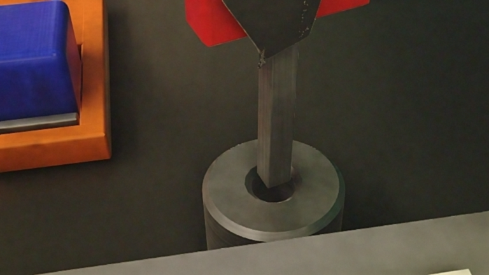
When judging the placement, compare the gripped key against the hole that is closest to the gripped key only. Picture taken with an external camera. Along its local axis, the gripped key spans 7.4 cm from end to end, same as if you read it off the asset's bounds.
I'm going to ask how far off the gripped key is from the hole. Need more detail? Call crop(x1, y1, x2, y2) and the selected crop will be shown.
crop(210, 80, 340, 210)
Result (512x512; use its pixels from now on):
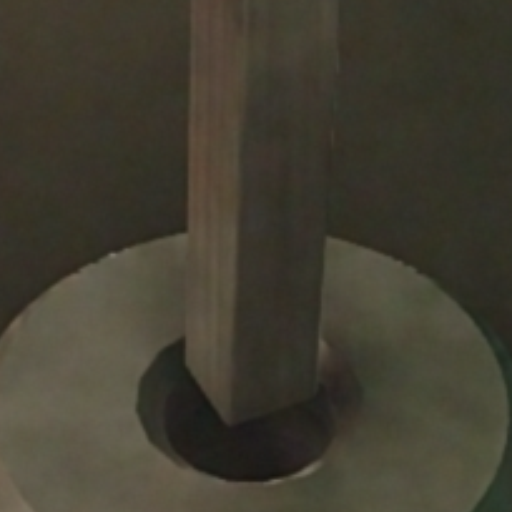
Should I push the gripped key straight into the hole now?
Yes. It's lined up and straight, so slide it straight in.
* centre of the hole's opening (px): [249, 400]
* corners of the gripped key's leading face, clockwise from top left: [181, 365], [272, 334], [320, 400], [227, 432]
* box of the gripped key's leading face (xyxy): [181, 334, 320, 432]
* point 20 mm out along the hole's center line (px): [251, 208]
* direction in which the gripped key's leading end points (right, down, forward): [0.00, 0.73, 0.68]
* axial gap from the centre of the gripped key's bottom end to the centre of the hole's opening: 1.2 mm
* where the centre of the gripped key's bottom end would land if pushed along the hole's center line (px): [250, 393]
